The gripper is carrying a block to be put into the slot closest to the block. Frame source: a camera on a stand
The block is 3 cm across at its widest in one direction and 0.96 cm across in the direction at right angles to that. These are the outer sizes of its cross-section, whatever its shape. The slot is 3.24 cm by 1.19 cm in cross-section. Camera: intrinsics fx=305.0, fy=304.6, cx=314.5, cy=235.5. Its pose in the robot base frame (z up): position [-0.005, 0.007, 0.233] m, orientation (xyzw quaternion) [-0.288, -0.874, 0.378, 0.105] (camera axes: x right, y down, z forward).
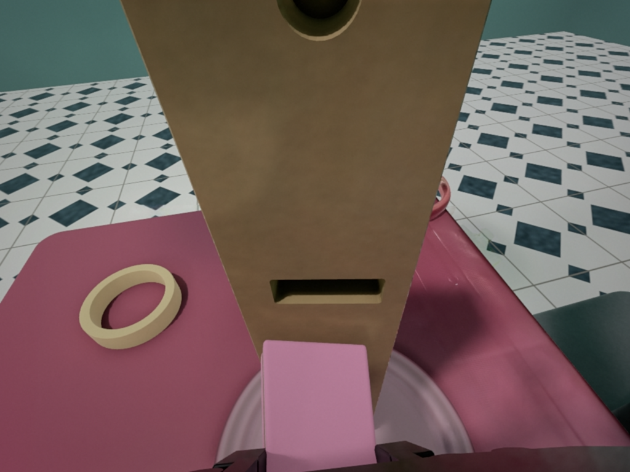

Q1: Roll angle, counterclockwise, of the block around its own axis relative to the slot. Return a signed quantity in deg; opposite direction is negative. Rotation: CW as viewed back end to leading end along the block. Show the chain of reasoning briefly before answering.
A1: Across its leading end, its midline runs from (262, 346) to (361, 351)
Matched to the slot, that would run from (263, 352) to (363, 345)
So it's rolled about 14° clockwise
=> -14

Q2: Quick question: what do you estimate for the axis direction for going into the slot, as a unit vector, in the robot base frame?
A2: [-0.60, -0.80, 0.00]

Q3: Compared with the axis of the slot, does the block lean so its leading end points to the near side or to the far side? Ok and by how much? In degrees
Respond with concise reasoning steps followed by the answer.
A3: If it were straight, the block would be seen about 64° from end-on
It's seen about 62° from end-on
Its back end leans 64 - 62 = 2° to the near side, so its leading end points to the far side
=> far side, 2°

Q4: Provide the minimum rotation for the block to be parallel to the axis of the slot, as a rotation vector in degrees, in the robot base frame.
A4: [-2, 1, -4]

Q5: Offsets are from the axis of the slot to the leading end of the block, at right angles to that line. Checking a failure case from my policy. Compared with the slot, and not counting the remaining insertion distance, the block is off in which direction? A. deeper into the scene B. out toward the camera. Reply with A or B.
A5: A

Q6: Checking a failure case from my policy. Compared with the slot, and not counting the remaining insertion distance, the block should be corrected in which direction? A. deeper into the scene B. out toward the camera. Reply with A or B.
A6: B

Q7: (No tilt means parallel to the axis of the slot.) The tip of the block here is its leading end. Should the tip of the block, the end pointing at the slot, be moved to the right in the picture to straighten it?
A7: Yes

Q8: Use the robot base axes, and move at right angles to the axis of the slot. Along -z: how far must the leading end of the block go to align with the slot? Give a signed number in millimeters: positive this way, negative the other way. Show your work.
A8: Move right ≈ 3.9 mm, along [-0.80, 0.60, -0.03]
Move to the far side ≈ -14.1 mm, along [0.02, -0.02, -1.00]
z: 3.9 × -0.03 + -14.1 × -1.0 = 14.0 mm
=> -14.0

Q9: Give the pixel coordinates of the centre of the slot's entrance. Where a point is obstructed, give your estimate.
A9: (327, 291)

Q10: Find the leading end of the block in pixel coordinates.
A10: (313, 349)

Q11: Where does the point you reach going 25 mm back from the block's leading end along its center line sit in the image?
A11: (318, 448)

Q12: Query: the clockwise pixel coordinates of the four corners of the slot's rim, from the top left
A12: (268, 279), (386, 278), (381, 303), (274, 303)

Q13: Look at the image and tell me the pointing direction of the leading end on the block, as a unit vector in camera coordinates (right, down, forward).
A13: [-0.05, -0.67, 0.75]

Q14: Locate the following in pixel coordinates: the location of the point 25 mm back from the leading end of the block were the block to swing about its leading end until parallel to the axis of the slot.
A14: (310, 449)
